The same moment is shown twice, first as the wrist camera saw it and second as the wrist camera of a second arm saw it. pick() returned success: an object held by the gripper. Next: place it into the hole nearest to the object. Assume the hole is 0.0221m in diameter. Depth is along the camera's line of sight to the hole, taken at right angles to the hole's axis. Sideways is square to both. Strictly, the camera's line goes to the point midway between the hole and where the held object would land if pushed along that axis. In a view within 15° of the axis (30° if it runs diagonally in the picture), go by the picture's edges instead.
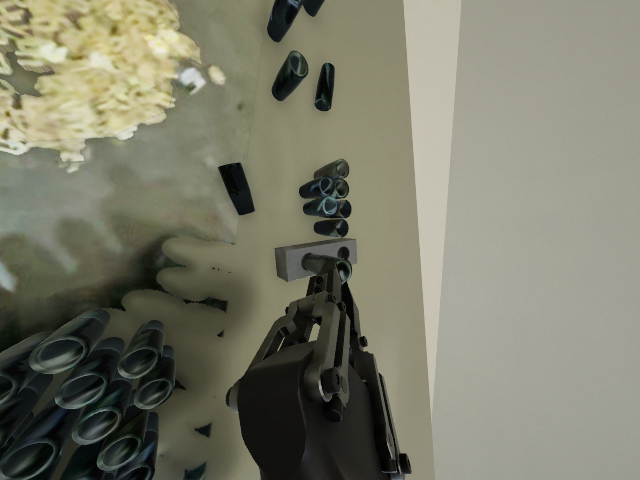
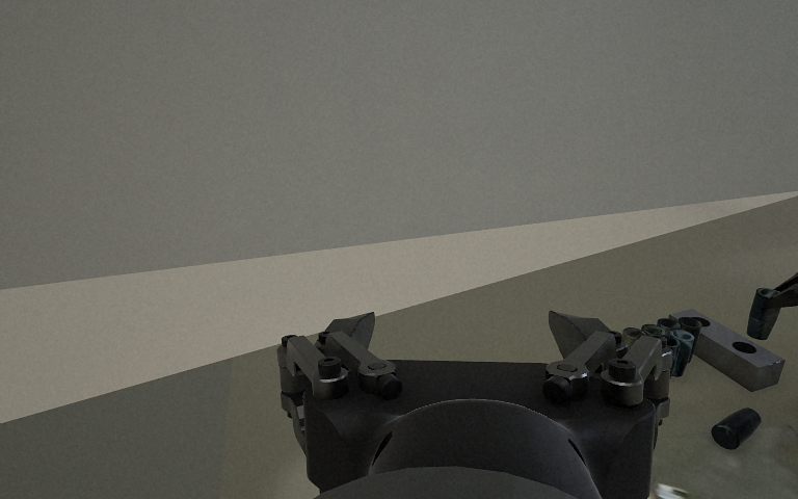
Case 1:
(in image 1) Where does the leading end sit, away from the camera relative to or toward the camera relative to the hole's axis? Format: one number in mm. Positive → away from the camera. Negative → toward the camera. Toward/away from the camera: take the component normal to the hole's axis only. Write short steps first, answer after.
Image 1: leading end at (311, 262), hole at (309, 261)
Image 2: leading end at (757, 335), hole at (744, 347)
Let g be the gap along the axis, d the offset away from image 1's camera, and s the offset downward in image 1
s ≈ -0.2 mm
In image 1 it looks 2.9 mm out along the axis: 0.55 g + 0.84 d = 2.9
In image 2 it looks 17.0 mm out along the axis: 0.87 g + 0.42 d + 0.28 s = 17.0
Solving: g = 26.2 mm, d = -13.7 mm
So: -13.7
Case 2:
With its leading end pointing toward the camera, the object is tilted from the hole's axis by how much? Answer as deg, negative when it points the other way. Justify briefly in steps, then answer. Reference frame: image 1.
If it were straight, the object would be seen about 34° from end-on
It's seen about 33° from end-on
Its back end leans 34 - 33 = 1° toward the camera, so its leading end points away from the camera
So: -1
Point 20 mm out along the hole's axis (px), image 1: (318, 264)
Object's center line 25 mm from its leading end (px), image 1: (324, 266)
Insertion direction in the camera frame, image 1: [-0.57, -0.06, 0.82]
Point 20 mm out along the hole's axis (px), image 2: (748, 332)
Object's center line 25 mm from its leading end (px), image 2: (763, 315)
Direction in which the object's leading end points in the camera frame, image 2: [0.06, 0.91, 0.41]
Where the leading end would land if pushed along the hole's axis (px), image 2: (751, 354)
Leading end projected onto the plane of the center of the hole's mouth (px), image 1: (300, 258)
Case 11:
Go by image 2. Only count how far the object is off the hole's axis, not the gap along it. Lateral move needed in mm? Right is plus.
-7.6 mm
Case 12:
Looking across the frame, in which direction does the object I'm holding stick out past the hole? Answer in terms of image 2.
To the right.
